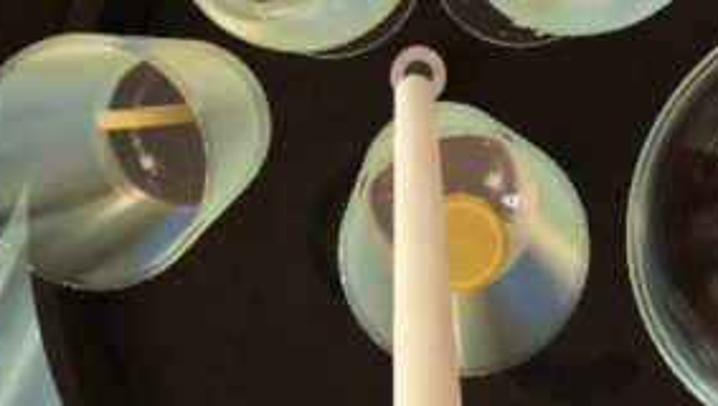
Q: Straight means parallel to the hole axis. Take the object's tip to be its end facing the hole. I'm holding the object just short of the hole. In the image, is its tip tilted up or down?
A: Up

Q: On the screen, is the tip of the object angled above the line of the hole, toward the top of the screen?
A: Yes
